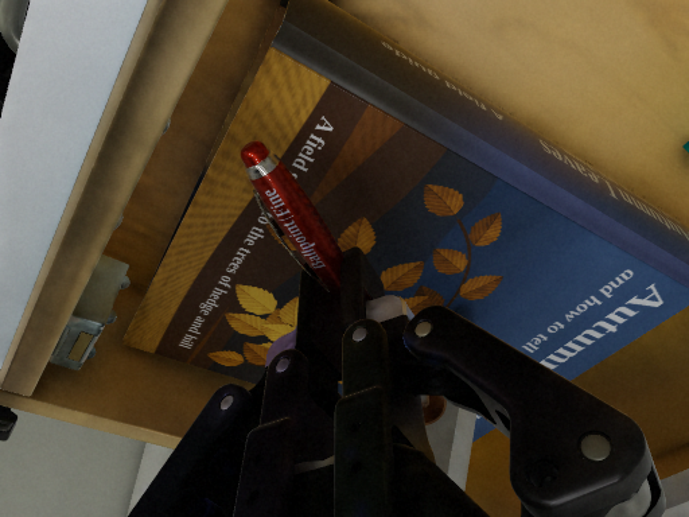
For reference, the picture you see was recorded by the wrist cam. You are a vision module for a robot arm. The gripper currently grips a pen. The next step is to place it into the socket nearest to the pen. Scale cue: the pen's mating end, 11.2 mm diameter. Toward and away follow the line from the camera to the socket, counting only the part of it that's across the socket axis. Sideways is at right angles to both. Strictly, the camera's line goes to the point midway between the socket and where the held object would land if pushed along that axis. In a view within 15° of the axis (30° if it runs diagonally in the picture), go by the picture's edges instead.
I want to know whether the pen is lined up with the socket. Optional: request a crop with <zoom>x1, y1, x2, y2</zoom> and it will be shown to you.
<zoom>370, 340, 510, 480</zoom>
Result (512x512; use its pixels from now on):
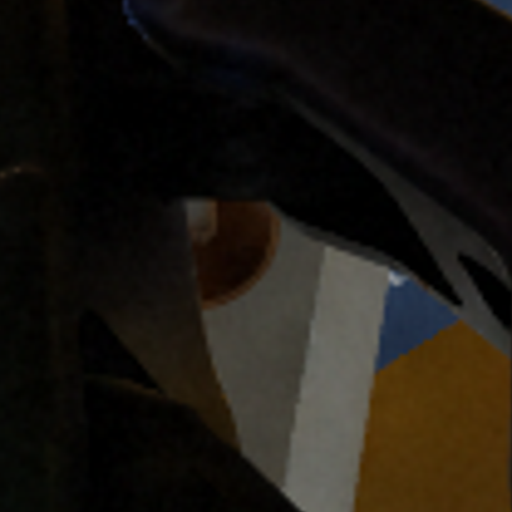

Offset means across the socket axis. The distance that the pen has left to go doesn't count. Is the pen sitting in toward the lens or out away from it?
in

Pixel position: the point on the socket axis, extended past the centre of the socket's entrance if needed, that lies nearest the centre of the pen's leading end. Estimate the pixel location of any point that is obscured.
(193, 220)

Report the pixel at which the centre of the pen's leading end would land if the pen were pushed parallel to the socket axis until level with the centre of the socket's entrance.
(211, 244)

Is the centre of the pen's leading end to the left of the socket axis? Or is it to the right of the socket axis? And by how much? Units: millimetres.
0.3 mm right

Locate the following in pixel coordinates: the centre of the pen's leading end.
(202, 230)

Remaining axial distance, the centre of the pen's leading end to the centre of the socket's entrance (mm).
3.5 mm

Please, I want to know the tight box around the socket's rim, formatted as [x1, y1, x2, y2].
[135, 170, 270, 301]

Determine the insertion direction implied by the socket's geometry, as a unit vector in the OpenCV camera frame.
[0.41, 0.66, 0.63]

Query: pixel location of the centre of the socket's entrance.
(202, 234)
